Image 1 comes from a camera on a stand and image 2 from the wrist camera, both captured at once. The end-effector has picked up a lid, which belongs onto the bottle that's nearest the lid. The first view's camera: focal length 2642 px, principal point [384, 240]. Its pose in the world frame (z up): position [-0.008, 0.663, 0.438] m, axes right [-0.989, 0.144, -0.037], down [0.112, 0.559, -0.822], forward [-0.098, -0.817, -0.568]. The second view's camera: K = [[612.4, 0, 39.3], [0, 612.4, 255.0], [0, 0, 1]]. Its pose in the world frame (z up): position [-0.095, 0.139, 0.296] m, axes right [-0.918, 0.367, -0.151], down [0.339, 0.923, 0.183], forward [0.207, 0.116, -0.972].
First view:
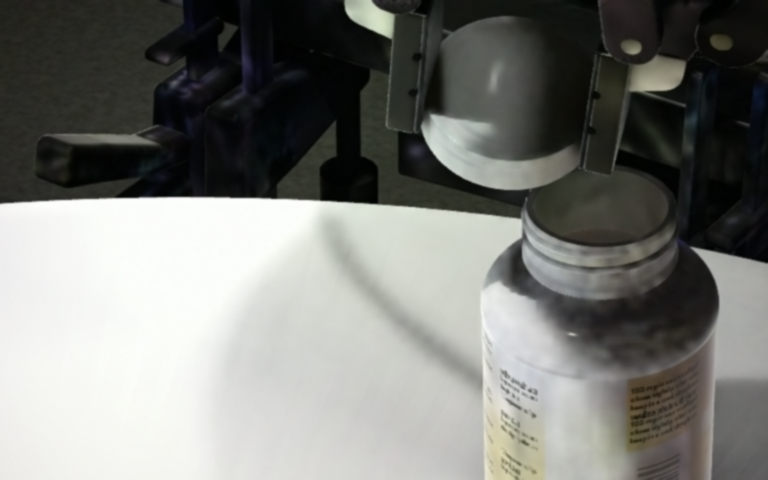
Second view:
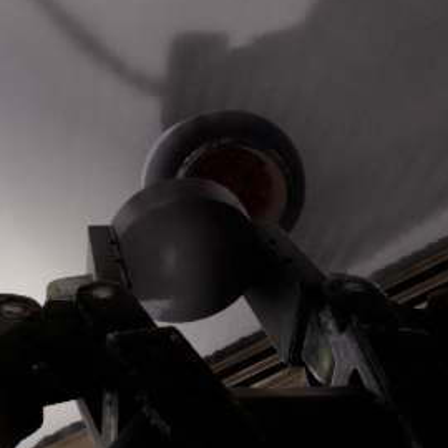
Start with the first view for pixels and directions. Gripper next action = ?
Swing the lid's rear end 4.4° left and 23.0° farther from the camera, pivoting on its leading end. Shift the lid 20.9 mm right and 6.8 mm farther from the camera. Then push it straight on.
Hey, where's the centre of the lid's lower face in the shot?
[508, 115]
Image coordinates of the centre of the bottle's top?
[600, 204]
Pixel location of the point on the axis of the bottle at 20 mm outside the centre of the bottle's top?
[601, 131]
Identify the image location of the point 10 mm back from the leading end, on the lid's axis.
[511, 89]
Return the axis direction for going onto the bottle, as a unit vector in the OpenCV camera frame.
[0.04, 0.82, 0.57]
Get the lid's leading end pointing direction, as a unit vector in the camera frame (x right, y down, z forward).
[-0.02, 0.53, 0.85]
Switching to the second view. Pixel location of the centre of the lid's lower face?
[176, 242]
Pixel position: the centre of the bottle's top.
[234, 196]
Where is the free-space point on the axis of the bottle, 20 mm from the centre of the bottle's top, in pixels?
[246, 203]
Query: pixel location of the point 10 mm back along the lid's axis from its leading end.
[184, 262]
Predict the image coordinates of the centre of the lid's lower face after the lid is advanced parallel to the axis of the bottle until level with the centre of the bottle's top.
[171, 228]
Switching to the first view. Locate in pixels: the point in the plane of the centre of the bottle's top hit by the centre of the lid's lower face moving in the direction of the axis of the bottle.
[510, 221]
